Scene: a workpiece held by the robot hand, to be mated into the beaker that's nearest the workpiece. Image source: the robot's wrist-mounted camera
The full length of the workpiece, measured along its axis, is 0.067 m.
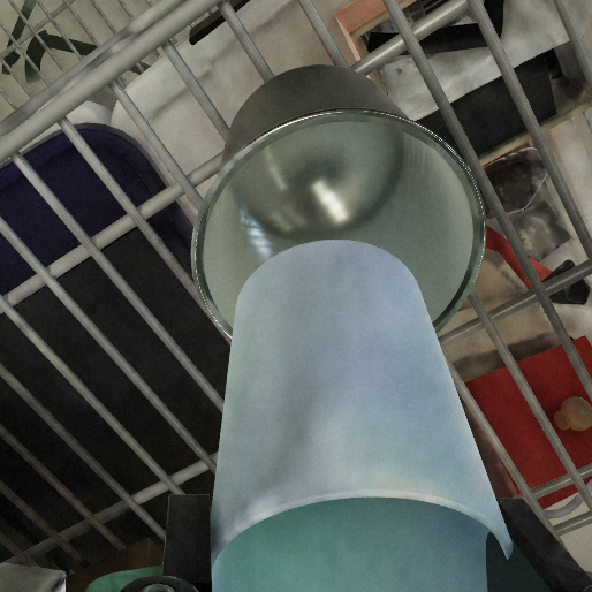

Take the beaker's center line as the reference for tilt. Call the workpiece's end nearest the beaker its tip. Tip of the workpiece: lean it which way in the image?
Left
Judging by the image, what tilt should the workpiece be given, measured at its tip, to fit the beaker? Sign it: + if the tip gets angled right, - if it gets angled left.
-3.5°
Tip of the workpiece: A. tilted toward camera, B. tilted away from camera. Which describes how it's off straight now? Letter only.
A
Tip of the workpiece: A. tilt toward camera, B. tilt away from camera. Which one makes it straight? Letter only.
B
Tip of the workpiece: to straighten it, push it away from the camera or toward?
Away
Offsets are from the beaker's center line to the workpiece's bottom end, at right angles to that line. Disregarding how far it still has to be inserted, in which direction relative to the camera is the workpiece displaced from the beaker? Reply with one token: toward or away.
toward
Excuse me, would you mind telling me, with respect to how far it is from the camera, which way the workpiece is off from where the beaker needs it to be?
Too near the camera
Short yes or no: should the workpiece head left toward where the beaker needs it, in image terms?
No
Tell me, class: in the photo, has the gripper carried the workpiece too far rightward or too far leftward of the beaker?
It has carried it too far leftward.
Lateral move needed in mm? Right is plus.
5 mm
